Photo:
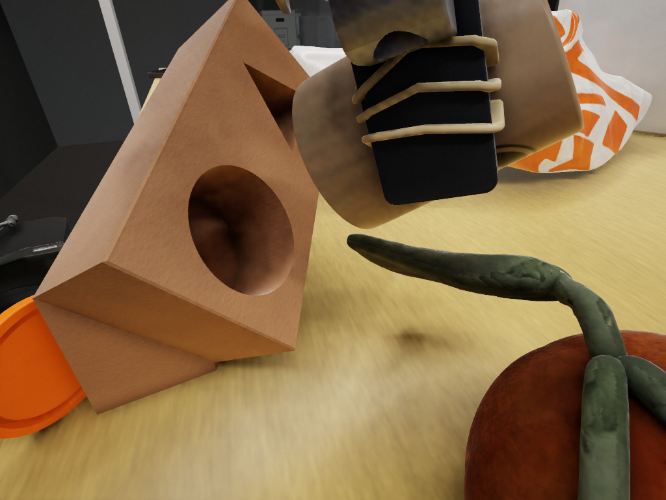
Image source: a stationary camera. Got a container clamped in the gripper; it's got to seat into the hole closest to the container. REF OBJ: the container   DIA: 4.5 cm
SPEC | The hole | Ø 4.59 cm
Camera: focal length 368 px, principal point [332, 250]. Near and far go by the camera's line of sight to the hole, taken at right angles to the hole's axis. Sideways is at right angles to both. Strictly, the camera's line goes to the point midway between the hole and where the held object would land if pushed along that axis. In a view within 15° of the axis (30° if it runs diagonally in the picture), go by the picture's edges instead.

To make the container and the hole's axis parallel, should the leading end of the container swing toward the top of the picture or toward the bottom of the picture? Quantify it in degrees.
1 degree up

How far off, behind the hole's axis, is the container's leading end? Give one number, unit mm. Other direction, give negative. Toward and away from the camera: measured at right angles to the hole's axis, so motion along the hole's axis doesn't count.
6
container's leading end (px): [346, 154]
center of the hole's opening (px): [248, 229]
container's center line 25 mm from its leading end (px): [426, 113]
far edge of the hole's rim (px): [285, 210]
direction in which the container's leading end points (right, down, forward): [-0.78, 0.27, 0.56]
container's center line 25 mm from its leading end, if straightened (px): [428, 115]
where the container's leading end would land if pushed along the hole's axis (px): [248, 202]
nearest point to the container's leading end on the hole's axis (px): [350, 185]
